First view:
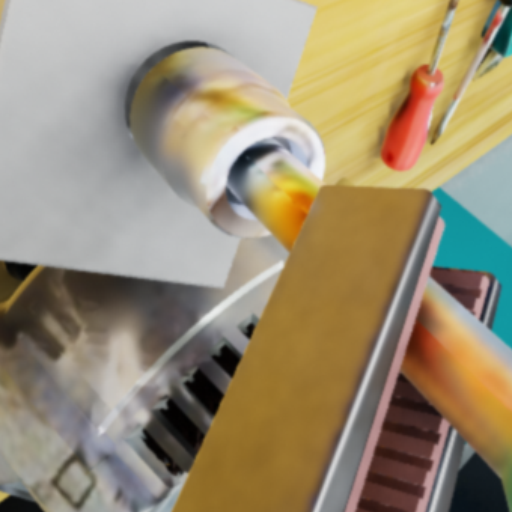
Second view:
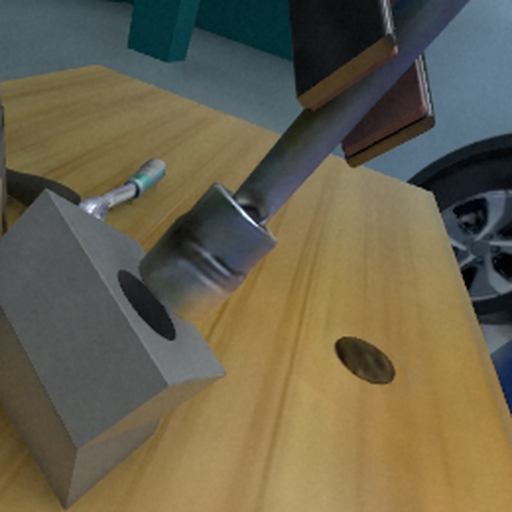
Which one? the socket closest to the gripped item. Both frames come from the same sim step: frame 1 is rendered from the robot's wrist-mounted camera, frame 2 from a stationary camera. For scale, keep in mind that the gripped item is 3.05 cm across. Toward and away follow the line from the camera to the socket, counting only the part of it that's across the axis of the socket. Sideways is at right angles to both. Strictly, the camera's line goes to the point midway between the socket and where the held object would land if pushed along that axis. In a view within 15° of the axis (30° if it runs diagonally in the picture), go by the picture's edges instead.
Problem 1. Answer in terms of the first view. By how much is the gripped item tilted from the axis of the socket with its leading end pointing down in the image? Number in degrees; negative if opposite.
-7
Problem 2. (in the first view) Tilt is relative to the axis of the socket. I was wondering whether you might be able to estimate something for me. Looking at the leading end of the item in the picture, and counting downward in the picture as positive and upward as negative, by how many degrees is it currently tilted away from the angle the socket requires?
-7°
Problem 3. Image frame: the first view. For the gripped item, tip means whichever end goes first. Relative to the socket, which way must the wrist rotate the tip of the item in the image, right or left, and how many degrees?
Right, 6 degrees
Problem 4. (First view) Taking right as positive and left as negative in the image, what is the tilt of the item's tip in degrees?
-6°
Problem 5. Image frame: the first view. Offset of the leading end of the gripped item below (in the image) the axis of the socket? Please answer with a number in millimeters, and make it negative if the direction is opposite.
-2
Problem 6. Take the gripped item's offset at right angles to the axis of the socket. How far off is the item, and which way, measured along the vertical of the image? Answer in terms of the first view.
2 mm toward the top
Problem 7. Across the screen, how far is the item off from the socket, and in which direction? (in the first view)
2 mm to the left
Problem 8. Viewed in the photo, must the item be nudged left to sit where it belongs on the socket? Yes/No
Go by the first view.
No
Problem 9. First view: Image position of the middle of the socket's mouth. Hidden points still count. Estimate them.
(191, 107)
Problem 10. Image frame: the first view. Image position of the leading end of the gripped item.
(193, 111)
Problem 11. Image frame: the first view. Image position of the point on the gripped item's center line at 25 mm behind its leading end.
(242, 156)
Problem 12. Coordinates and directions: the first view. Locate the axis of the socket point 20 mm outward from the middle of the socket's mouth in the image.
(217, 131)
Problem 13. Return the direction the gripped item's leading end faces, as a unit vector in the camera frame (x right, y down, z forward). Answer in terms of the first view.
[-0.53, -0.47, 0.71]
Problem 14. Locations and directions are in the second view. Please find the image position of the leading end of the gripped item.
(171, 292)
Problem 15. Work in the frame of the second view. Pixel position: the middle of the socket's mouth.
(147, 304)
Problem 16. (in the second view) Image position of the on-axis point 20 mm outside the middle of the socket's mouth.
(192, 268)
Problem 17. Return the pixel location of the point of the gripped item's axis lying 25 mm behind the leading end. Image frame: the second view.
(222, 238)
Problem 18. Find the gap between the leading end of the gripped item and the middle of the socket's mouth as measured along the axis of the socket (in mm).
9
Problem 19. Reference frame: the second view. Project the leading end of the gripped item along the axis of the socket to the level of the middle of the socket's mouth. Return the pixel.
(152, 307)
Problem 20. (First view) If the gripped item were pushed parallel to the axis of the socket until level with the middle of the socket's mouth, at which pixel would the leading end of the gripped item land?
(182, 101)
